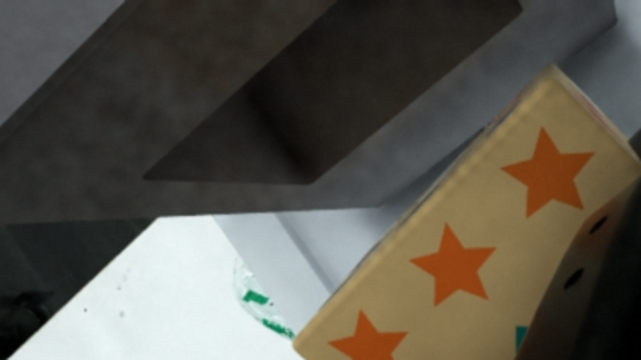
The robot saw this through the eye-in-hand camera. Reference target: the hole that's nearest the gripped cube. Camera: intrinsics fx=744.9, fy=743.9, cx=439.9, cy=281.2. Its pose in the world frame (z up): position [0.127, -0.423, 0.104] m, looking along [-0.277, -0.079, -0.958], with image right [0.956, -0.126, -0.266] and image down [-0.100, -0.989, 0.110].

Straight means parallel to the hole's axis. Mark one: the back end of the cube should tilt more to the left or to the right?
left
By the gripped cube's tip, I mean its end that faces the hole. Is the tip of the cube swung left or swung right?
It's swung left.
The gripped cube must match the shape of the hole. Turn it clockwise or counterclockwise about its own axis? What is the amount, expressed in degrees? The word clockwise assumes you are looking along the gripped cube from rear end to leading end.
2.1 degrees clockwise
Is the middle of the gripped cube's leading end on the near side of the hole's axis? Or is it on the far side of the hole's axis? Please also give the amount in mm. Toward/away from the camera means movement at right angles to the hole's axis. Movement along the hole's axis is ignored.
8.0 mm to the far side
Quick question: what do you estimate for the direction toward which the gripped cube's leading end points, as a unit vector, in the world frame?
[-0.59, 0.77, 0.23]
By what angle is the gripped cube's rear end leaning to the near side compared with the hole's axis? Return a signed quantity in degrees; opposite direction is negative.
-11.3
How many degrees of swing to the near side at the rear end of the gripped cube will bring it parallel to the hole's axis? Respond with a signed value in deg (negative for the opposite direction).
11.3
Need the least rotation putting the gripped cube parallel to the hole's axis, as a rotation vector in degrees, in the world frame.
[-12, -6, -9]
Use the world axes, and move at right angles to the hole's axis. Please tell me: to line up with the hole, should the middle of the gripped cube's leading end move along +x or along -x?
+x
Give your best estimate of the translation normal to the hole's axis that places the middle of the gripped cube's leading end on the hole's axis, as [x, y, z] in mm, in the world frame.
[1.1, 0.6, 7.9]
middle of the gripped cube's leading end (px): (435, 184)
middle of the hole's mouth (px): (360, 82)
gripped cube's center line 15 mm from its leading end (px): (494, 241)
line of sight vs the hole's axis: 70.7 degrees
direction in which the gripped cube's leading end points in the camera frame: [-0.72, -0.68, -0.12]
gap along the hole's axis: 20.7 mm
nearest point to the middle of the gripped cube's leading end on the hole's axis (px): (428, 179)
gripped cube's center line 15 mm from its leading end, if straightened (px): (482, 251)
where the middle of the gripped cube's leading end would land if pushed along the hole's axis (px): (371, 92)
